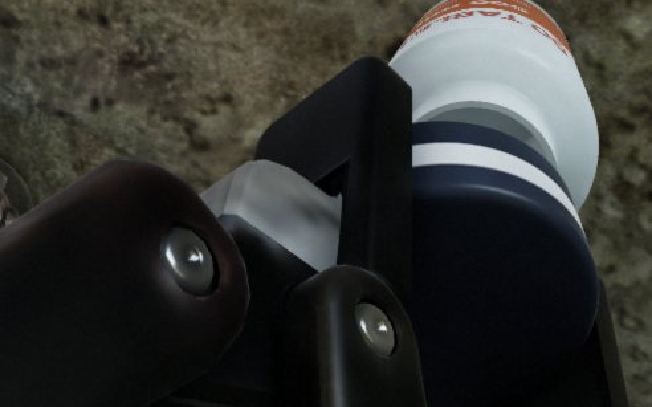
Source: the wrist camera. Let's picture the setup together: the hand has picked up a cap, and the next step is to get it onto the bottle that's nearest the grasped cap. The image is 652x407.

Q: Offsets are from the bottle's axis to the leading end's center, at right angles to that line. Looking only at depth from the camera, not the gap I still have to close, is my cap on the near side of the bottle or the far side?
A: It's on the near side.

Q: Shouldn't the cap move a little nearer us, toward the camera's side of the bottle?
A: No

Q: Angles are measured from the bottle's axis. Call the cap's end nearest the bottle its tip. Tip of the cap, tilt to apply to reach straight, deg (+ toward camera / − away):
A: -16°

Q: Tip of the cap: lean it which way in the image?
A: Right

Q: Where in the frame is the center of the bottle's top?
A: [472, 184]

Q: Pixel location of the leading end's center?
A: [431, 242]

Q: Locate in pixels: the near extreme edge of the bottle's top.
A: [486, 101]

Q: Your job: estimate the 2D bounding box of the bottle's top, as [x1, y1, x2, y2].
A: [387, 101, 558, 263]

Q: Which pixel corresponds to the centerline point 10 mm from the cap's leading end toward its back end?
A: [438, 293]

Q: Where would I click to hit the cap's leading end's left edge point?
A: [283, 236]

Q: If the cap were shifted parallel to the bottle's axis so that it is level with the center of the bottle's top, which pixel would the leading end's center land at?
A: [450, 153]

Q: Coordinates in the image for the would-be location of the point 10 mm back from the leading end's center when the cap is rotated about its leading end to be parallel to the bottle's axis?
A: [424, 273]

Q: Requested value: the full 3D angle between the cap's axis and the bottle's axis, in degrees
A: 20

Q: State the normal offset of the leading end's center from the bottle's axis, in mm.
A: 7
